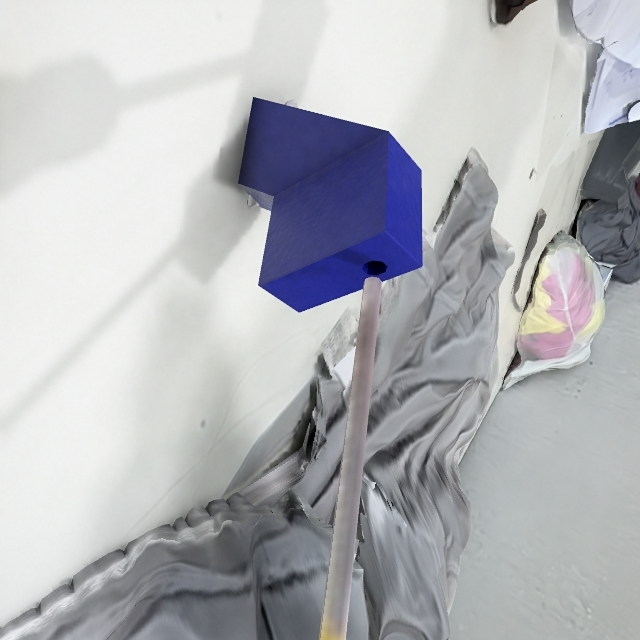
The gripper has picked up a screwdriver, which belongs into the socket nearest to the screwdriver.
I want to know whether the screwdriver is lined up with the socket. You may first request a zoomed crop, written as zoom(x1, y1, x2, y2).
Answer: zoom(330, 240, 480, 390)
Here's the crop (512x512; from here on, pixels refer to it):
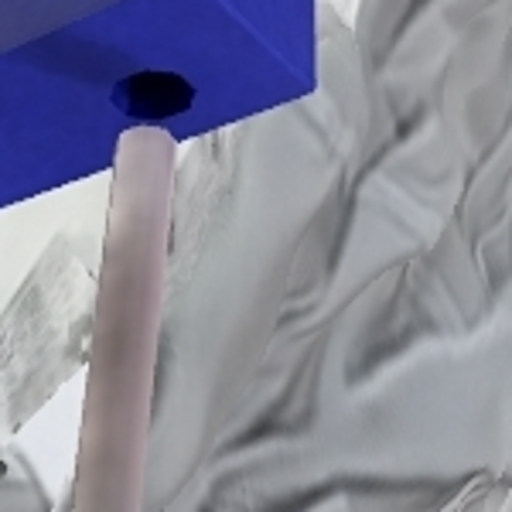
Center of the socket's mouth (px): (152, 95)
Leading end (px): (146, 144)
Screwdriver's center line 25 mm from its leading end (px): (109, 426)
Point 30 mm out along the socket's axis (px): (136, 439)
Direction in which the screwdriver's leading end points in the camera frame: [0.16, -0.81, 0.56]

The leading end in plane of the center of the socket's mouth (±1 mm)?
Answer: No
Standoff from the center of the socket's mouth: 6.3 mm
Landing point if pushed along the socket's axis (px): (149, 78)

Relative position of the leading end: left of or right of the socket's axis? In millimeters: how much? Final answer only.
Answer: Left, 0.3 mm

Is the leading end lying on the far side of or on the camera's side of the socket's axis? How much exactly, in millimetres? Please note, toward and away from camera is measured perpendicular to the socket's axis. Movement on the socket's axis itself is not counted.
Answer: Camera's side, 2.3 mm

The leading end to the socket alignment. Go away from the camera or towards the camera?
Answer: Away

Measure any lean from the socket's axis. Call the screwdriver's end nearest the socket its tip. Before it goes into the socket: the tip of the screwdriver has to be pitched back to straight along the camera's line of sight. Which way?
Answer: Toward the lens

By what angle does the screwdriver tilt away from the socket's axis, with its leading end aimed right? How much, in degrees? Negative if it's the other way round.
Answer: 4

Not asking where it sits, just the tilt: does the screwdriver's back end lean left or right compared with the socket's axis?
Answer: Left
